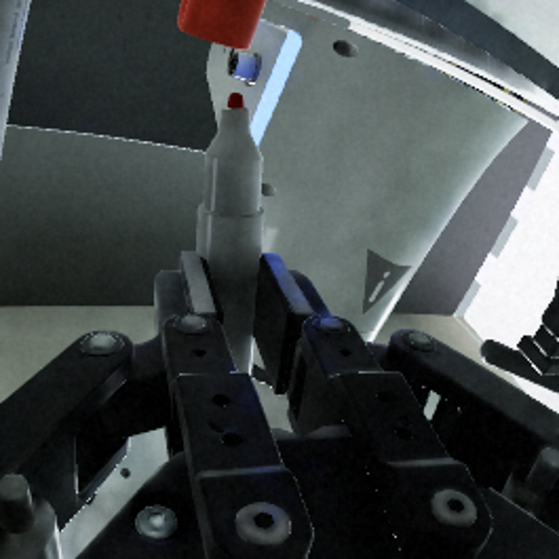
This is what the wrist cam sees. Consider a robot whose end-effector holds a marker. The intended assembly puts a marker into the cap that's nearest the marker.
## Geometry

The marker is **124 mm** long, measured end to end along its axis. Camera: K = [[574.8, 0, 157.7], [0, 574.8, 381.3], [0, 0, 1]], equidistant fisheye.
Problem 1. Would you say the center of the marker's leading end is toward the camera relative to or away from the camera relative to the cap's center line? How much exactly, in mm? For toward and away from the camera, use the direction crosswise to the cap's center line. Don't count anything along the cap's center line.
Unclear from this view: somewhere between 11.0 mm toward and 12.0 mm away. I'd look again from closer, or from another side.
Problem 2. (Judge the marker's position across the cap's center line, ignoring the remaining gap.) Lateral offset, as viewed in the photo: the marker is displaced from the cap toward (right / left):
Right
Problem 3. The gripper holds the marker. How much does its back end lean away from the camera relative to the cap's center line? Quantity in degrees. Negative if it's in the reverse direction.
-6
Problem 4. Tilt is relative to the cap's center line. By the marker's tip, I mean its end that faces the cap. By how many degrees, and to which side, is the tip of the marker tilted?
15° to the left
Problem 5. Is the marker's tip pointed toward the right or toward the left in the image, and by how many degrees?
Toward the left, 15°
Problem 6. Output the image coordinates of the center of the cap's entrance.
[214, 39]
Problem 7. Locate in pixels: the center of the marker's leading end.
[236, 92]
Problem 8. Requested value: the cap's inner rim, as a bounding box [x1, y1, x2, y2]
[183, 30, 244, 48]
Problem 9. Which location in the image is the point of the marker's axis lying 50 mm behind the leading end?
[227, 278]
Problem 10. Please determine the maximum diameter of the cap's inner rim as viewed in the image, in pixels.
64 px
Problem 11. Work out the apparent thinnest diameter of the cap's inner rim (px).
5 px
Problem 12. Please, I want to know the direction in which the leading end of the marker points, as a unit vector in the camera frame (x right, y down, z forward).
[0.00, -0.84, -0.55]
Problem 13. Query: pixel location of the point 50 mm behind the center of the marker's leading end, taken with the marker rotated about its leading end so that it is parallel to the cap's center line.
[180, 262]
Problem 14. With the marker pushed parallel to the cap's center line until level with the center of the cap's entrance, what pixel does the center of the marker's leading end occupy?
[250, 48]
